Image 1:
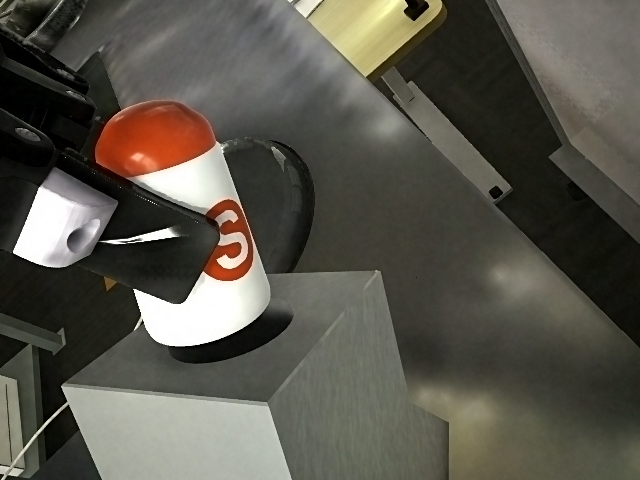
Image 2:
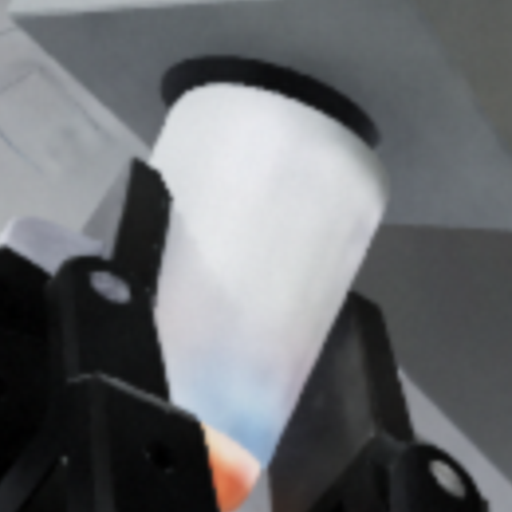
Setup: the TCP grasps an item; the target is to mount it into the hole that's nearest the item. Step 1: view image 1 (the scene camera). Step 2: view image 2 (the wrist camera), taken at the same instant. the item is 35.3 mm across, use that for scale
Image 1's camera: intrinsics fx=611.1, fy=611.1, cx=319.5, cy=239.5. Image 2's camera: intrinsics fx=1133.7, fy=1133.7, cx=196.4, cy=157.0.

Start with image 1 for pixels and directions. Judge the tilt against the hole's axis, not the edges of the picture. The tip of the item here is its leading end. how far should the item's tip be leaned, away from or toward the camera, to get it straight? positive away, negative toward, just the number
-5°
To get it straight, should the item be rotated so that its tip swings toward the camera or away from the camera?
Toward the camera
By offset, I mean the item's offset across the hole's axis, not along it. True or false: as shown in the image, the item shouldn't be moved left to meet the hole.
True
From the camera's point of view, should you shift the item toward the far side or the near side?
The near side
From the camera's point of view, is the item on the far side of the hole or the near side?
The far side
